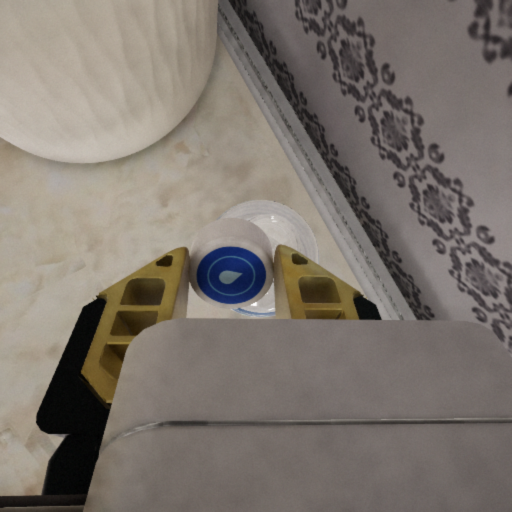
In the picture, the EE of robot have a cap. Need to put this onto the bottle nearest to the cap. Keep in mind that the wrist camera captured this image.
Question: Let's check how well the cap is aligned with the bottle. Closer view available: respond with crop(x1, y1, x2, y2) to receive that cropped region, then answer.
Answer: crop(110, 160, 320, 370)
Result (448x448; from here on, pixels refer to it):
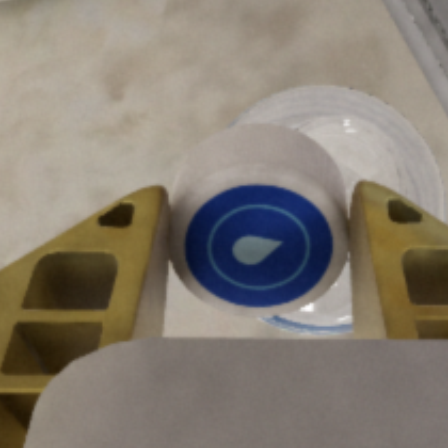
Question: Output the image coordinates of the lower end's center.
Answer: (259, 200)
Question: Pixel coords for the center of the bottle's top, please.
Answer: (340, 181)
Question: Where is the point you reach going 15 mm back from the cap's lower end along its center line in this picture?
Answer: (258, 247)
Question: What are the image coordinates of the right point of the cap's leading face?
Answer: (345, 201)
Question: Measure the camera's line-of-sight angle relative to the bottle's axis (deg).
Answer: 9.2°
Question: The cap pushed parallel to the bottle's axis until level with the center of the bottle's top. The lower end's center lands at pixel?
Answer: (259, 207)
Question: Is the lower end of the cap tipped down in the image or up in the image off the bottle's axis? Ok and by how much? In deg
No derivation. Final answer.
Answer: up, 37.2°
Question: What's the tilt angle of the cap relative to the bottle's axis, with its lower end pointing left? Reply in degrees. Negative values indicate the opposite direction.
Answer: -0.1
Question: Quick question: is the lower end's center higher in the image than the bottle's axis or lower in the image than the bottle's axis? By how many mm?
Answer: lower, 5.1 mm
